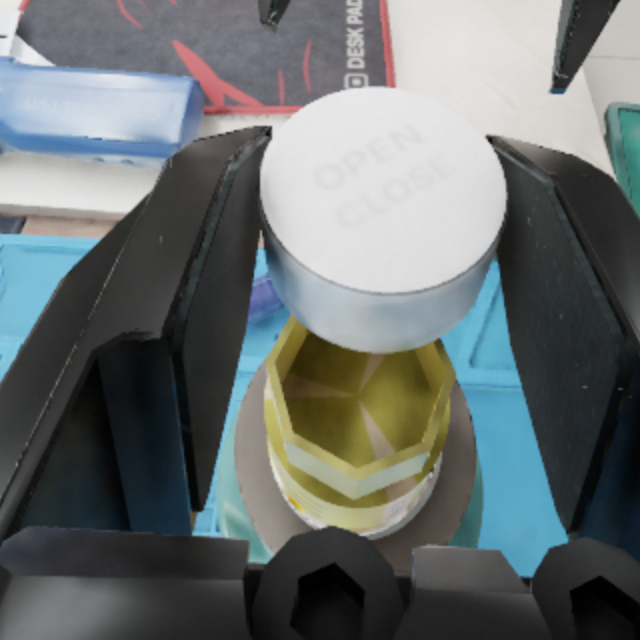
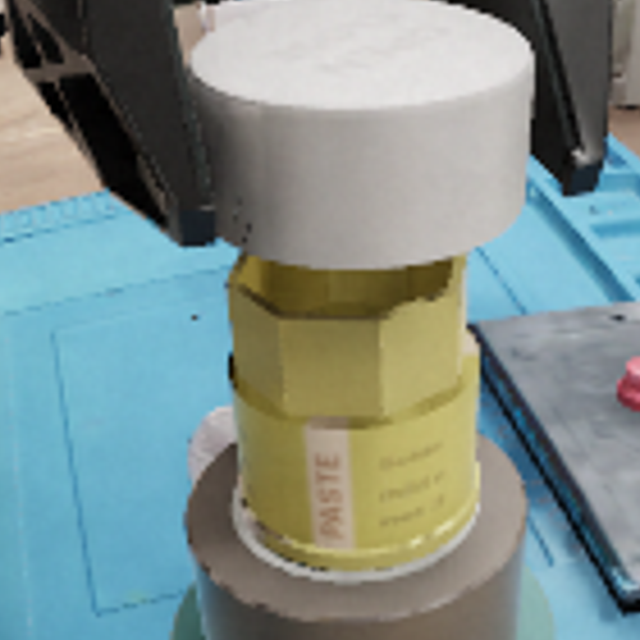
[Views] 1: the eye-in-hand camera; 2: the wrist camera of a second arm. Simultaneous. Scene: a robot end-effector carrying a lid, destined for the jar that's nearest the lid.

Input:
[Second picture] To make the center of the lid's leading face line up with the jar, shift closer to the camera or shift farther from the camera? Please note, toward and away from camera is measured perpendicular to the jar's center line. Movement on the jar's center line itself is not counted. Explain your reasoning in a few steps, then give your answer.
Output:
The second picture: lower end at (362, 190), jar at (349, 261)
The first picture: lower end at (375, 239), jar at (360, 367)
Let g be the gap along the axis, d the offset away from the second picture's camera, and s the offset to the right in the second picture
s ≈ 1.8 mm
In the second picture it looks 7.7 mm out along the axis: 0.88 g + 0.48 d = 7.7
In the first picture it looks 18.2 mm out along the axis: 0.32 g - 0.94 d + 0.12 s = 18.2
Solving: g = 16.2 mm, d = -13.6 mm
Answer: Farther
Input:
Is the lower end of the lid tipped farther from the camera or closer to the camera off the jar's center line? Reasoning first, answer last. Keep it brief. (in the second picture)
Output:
If it were straight, the lid would be seen about 65° from end-on
It's seen about 63° from end-on
Its top leans 65 - 63 = 2° closer to the camera, so its lower end points farther from the camera
Answer: Farther
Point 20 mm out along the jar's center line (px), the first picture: (366, 317)
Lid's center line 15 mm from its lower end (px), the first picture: (381, 183)
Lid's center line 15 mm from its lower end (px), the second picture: (360, 64)
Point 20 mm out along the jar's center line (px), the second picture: (343, 114)
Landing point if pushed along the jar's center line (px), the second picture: (366, 316)
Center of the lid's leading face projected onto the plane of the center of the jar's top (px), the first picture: (370, 285)
